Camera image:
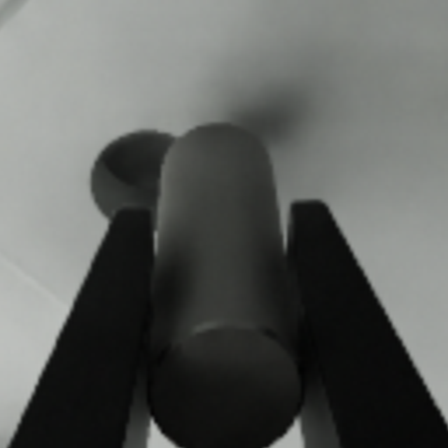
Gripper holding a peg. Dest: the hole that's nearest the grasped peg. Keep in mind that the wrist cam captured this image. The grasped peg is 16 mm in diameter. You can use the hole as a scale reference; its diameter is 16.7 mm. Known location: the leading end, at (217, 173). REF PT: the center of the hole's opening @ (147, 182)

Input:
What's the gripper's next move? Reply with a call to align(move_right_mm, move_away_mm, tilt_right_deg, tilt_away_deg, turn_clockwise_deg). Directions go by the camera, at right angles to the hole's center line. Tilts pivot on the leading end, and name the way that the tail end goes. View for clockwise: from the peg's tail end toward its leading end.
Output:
align(-10.3, 5.9, 1, 2, 0)
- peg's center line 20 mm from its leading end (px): (220, 245)
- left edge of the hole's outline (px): (90, 183)
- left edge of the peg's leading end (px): (161, 174)
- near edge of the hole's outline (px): (146, 130)
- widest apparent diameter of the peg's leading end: 112 px
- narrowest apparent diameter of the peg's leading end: 103 px
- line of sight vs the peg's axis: 25.9°
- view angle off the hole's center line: 28.2°
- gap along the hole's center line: 9 mm
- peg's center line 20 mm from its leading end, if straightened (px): (221, 249)
